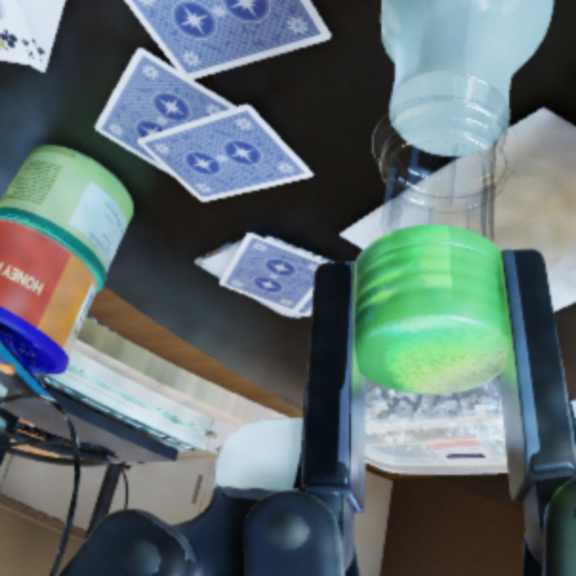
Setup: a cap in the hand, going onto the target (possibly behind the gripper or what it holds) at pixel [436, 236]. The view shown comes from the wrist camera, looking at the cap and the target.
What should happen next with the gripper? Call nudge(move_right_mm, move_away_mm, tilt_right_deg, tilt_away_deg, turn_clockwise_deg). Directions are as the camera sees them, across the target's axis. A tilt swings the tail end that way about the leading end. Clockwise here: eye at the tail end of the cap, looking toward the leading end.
nudge(0.4, 0.9, -6, 7, 0)

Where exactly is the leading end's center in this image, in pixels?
(430, 272)

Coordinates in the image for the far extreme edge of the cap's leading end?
(426, 314)

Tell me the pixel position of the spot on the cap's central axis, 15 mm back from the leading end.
(432, 347)

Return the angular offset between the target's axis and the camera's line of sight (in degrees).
56.0°

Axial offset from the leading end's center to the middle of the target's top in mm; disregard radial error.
8.3 mm

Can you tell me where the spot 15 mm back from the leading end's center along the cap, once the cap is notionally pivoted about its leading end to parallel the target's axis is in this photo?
(421, 352)

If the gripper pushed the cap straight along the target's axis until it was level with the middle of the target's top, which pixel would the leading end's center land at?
(434, 233)
